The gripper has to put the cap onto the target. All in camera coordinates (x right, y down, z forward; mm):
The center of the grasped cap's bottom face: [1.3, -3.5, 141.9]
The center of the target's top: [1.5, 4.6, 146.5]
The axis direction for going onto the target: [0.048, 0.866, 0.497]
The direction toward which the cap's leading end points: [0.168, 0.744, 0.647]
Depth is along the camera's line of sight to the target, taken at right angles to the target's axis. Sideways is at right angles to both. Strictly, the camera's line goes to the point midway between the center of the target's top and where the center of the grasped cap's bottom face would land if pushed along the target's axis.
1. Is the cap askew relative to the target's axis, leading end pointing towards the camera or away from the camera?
away
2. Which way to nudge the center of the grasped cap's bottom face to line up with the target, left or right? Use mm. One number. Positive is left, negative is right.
+0.2
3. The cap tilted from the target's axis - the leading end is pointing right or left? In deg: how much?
right, 7°
